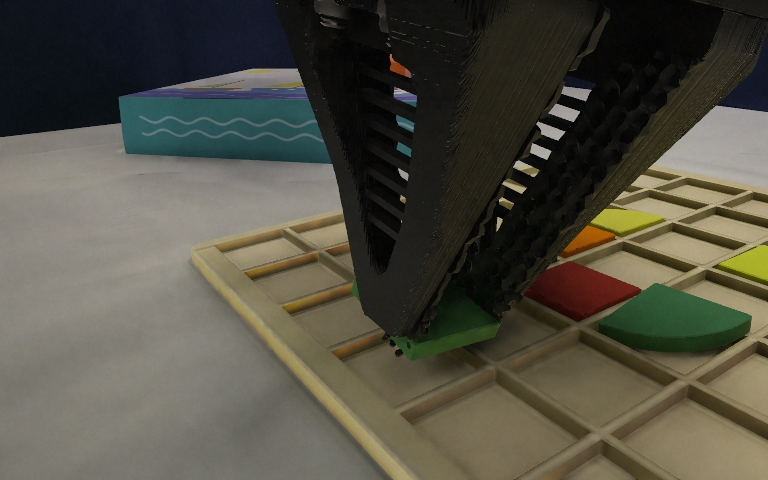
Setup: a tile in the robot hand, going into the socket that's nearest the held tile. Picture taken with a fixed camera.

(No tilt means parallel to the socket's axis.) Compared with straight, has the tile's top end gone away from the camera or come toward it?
Toward
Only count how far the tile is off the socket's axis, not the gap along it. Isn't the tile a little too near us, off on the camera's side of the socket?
No
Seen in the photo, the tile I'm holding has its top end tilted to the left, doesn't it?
No
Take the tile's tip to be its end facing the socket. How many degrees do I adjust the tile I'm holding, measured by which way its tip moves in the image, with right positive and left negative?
16°
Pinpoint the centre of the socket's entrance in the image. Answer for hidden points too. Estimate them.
[407, 357]
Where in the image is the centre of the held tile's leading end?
[422, 314]
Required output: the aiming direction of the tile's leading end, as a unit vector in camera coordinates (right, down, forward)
[-0.23, 0.84, 0.49]
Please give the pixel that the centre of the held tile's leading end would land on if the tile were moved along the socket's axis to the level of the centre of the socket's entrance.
[422, 350]
